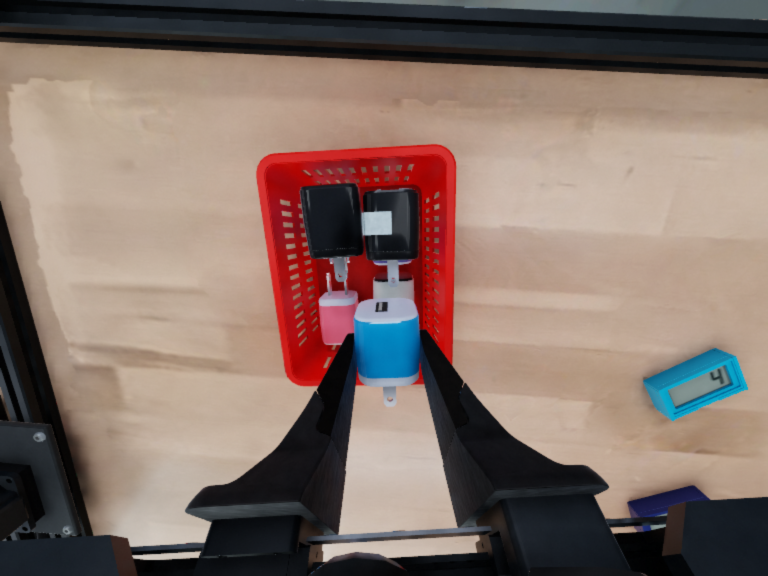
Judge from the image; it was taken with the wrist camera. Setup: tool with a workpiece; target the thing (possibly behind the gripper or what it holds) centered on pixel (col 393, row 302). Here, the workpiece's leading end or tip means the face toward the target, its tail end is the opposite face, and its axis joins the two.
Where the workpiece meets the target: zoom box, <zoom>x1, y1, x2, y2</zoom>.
<zoom>310, 250, 450, 390</zoom>
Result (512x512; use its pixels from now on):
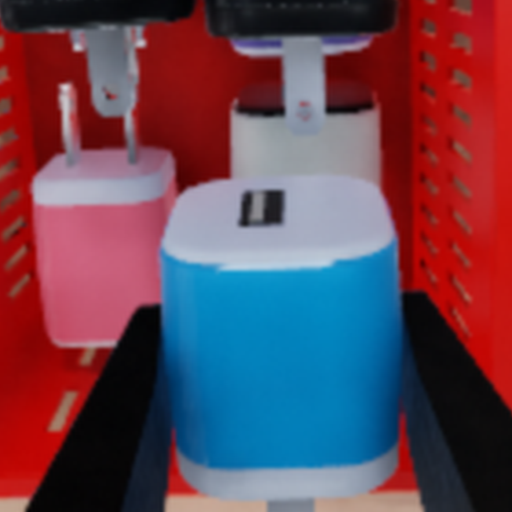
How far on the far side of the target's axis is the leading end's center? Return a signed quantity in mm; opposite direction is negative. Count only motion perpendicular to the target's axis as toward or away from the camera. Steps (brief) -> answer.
Leading end at (284, 277), target at (307, 192)
Gap along the axis ≈ 39.9 mm
Pushed straight on, it lands at (289, 197)
Its miss has a component of 4.8 px to the far side
Scale that way ≈ 5.05 px/mm
Offset = 4.8 / 5.05 = 1.0 mm
Final answer: 1.0
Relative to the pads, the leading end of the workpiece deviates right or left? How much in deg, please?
2° right
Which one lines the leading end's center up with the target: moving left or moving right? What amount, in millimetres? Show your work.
Leading end at (284, 277), target at (307, 192)
Gap along the axis ≈ 39.9 mm
Pushed straight on, it lands at (289, 197)
Its miss has a component of 17.6 px left
Scale that way ≈ 5.29 px/mm
Offset = 17.6 / 5.29 = 3.3 mm
Final answer: 3.3 mm right
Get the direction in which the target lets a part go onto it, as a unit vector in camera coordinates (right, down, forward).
[0.04, -0.25, 0.97]
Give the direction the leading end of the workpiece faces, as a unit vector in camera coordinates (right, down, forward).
[0.02, -0.30, 0.95]
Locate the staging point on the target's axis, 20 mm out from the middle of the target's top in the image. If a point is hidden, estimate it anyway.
(306, 228)
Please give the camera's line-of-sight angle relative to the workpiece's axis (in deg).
25
